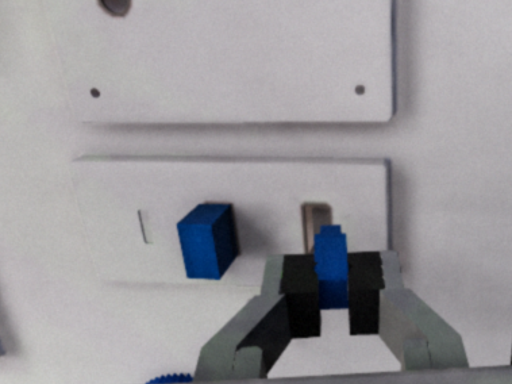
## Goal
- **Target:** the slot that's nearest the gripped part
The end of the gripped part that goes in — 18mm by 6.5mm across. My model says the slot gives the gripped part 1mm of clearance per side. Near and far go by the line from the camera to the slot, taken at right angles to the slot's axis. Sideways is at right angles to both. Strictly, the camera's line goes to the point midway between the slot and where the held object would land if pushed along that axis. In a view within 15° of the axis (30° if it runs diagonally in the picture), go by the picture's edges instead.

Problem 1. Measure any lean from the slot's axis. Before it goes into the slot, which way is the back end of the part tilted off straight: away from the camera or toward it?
The back end is tilted 4° toward the camera.
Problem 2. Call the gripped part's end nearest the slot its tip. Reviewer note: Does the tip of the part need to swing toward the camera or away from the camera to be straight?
The tip needs to swing 4° toward the camera.
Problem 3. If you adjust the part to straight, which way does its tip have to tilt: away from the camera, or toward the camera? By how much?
Toward the camera, 4 degrees
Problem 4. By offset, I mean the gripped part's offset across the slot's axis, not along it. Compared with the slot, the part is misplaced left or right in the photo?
Right
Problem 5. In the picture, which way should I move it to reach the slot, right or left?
left
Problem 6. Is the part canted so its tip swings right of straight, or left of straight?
Left
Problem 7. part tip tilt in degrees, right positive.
-9
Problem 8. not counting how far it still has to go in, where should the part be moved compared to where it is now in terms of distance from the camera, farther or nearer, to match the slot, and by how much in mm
farther, 7.9 mm
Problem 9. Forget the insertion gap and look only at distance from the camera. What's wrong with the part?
Too close to the camera.
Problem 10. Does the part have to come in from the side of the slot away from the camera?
No
